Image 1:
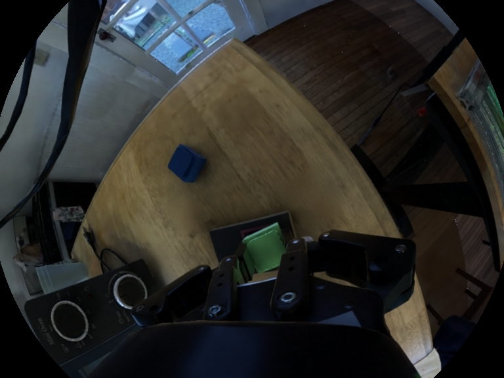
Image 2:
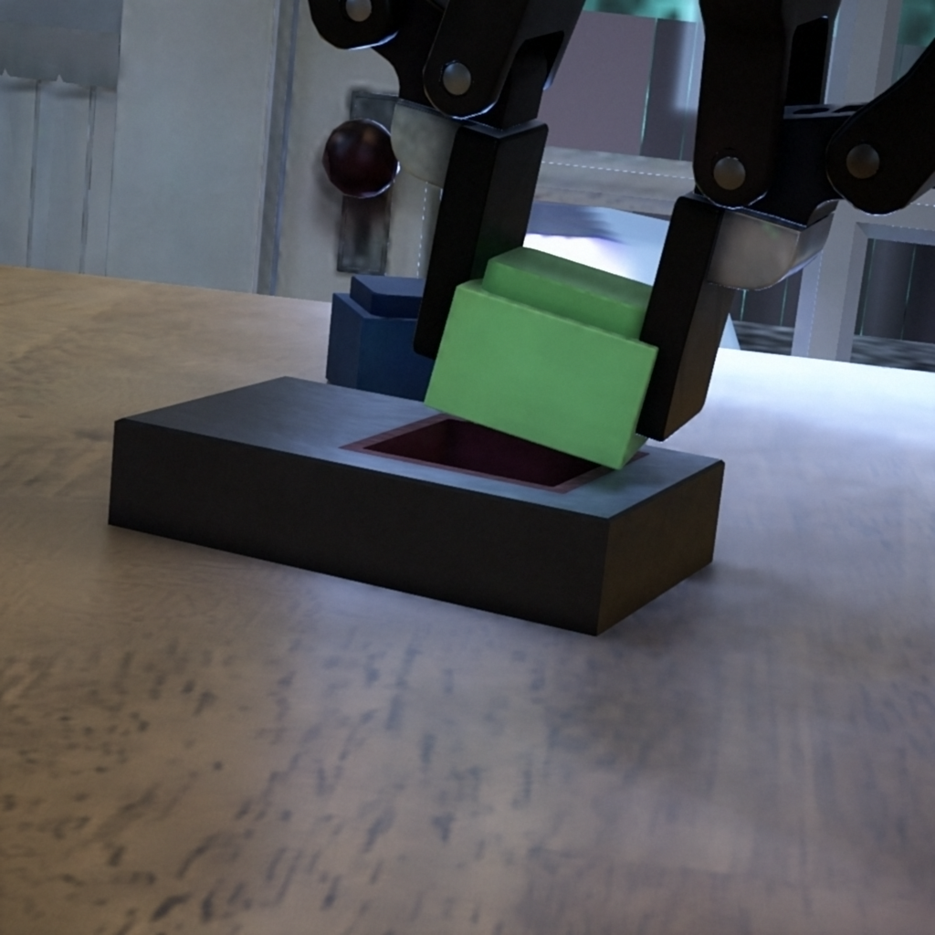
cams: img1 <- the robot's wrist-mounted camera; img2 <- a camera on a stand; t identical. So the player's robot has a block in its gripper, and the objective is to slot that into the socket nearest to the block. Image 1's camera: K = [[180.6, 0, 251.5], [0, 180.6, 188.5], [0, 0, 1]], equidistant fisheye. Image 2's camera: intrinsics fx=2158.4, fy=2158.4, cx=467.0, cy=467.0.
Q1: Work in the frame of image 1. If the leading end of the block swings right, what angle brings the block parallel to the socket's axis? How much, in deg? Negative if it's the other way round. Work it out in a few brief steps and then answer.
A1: Leading end at (268, 245)
20 mm back along its center line: (267, 250)
If it were straight, that would be at (264, 252)
The difference has a component of 3.6 px right
At about 1.24 px/mm, that's 3.6 / 1.24 = 2.9 mm
Its tail end leans asin(2.9 / 20) = 8° that way, so its leading end points left
Answer: 8
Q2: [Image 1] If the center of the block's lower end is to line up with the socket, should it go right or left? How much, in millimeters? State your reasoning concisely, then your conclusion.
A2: Leading end at (268, 245), socket at (263, 245)
Gap along the axis ≈ 5.8 mm
Pushed straight in, it lands at (270, 243)
Its miss has a component of 6.2 px right
Scale that way ≈ 1.05 px/mm
Offset = 6.2 / 1.05 = 5.9 mm
Answer: 5.9 mm left
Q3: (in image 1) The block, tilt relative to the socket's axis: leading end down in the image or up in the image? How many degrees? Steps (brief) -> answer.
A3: Leading end at (268, 245)
20 mm back along its center line: (267, 250)
If it were straight, that would be at (264, 252)
The difference has a component of 2.1 px up in the image
At about 1.16 px/mm, that's 2.1 / 1.16 = 1.8 mm
Its tail end leans asin(1.8 / 20) = 5° that way, so its leading end points down in the image
Answer: 5° down
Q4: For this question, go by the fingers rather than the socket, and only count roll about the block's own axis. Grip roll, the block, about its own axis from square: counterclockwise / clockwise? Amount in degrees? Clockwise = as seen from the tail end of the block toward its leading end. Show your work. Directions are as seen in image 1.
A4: Across its leading end, its midline runs from (253, 252) to (284, 237)
Square in the fingers, that would run from (252, 249) to (285, 240)
So it's rolled about 9° counterclockwise
Answer: 9° counterclockwise
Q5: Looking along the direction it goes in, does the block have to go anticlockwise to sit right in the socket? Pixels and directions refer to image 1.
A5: No
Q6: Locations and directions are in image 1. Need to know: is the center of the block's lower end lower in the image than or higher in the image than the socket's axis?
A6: Higher
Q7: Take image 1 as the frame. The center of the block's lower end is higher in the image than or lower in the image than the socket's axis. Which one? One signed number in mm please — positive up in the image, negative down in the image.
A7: 2.7
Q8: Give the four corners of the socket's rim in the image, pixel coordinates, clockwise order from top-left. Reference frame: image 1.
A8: (243, 233), (276, 225), (284, 257), (252, 263)
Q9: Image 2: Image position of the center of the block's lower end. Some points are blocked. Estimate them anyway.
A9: (541, 421)
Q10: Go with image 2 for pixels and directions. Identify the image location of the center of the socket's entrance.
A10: (498, 450)
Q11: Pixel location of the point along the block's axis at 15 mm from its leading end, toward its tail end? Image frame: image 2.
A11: (568, 330)
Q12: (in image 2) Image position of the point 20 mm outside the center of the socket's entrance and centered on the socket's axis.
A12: (511, 326)
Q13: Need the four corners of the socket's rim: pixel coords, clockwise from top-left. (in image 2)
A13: (361, 448), (449, 418), (628, 453), (553, 487)
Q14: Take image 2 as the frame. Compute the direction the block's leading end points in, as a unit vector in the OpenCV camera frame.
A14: [-0.27, 0.93, 0.24]
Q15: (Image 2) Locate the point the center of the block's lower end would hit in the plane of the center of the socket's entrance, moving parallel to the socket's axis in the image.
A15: (537, 457)
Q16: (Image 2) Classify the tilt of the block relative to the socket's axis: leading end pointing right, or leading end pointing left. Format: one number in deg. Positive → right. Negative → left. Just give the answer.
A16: -10
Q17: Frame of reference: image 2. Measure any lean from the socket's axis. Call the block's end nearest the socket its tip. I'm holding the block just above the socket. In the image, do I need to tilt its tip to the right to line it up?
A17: Yes
